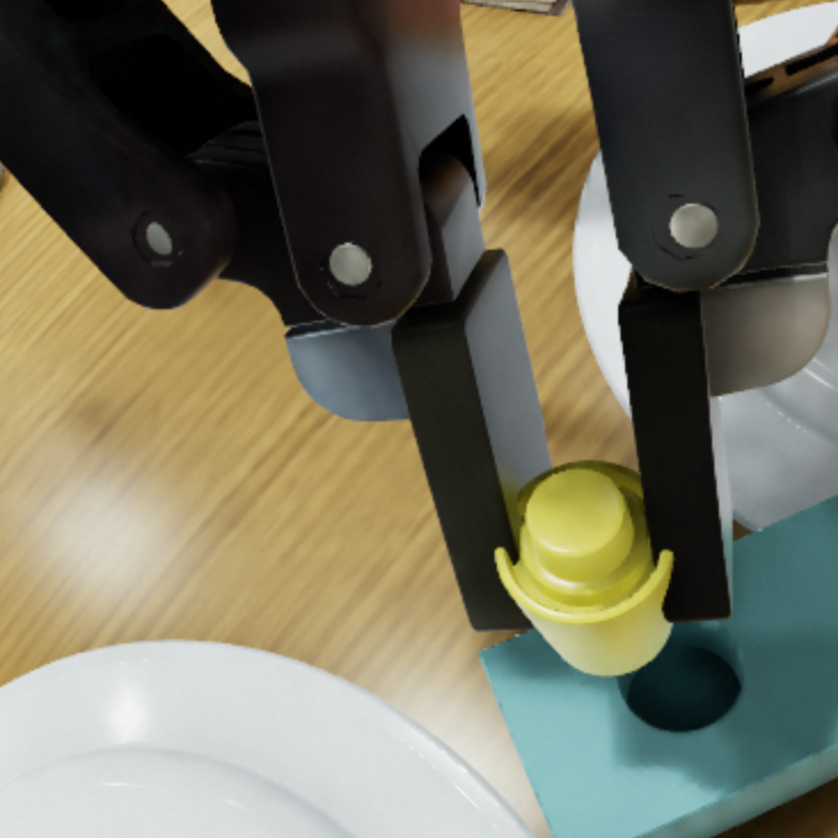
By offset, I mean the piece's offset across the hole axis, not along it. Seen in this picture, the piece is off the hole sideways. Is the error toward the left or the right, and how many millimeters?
Toward the left, 7.4 mm
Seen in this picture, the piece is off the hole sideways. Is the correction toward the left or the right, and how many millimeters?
Toward the right, 7.4 mm
